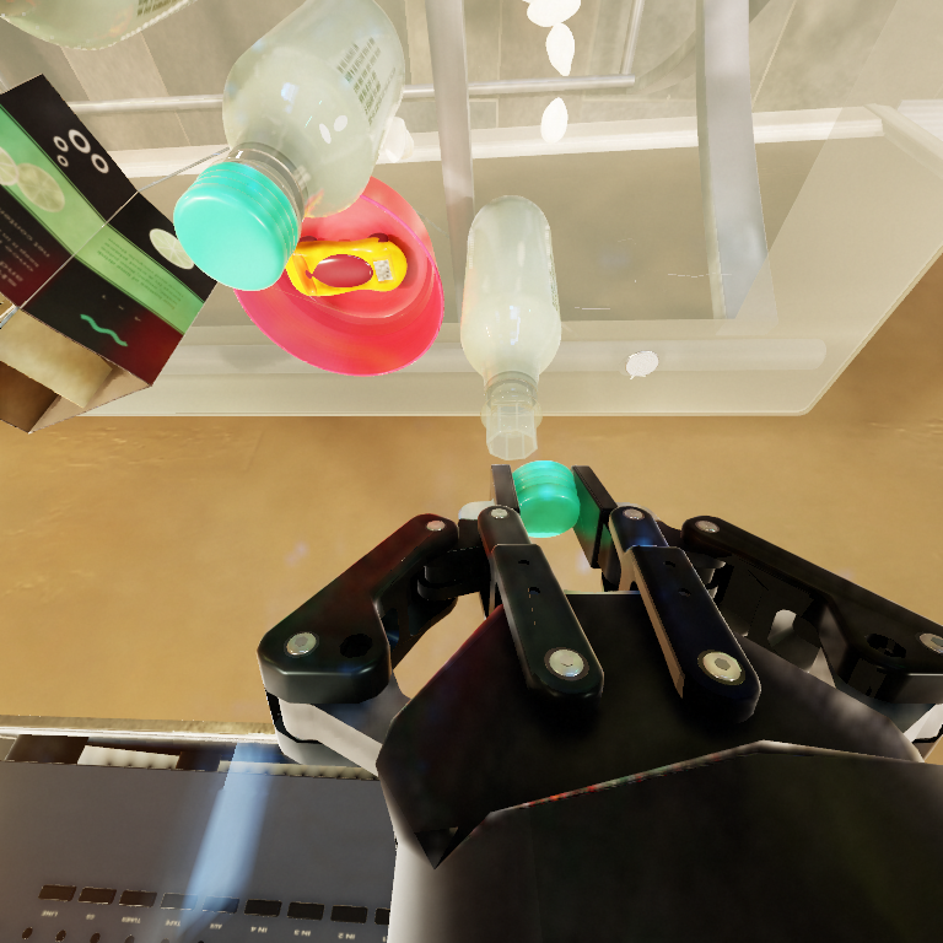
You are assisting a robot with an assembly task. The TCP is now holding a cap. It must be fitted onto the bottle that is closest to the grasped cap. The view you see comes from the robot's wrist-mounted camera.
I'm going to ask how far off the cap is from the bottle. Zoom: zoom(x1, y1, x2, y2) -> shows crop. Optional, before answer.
zoom(430, 390, 600, 560)
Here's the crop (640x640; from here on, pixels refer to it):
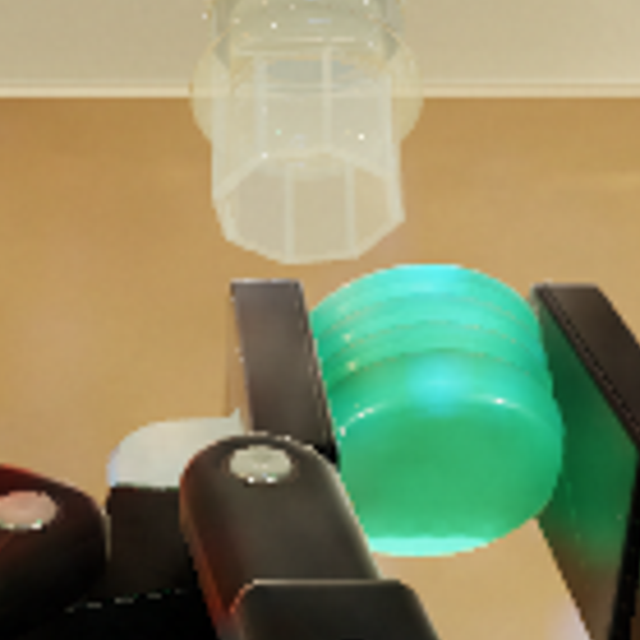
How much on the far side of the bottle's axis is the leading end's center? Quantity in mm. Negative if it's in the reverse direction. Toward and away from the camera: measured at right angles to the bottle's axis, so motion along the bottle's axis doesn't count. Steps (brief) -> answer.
Leading end at (412, 351), bottle at (308, 207)
Gap along the axis ≈ 15.3 mm
Pushed straight on, it lands at (405, 231)
Its miss has a component of 28.0 px away from the camera
Scale that way ≈ 5.85 px/mm
Offset = 28.0 / 5.85 = 4.8 mm
Answer: +4.8
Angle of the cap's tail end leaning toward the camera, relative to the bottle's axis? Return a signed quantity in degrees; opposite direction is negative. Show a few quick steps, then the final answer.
If it were straight, the cap would be seen about 57° from end-on
It's seen about 48° from end-on
Its tail end leans 57 - 48 = 9° toward the camera, so its leading end points away from the camera
Answer: +9
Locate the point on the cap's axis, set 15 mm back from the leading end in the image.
(432, 467)
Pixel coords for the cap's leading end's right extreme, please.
(541, 340)
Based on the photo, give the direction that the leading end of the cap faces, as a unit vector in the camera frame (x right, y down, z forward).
[-0.02, -0.71, 0.70]
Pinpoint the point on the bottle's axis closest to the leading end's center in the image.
(309, 328)
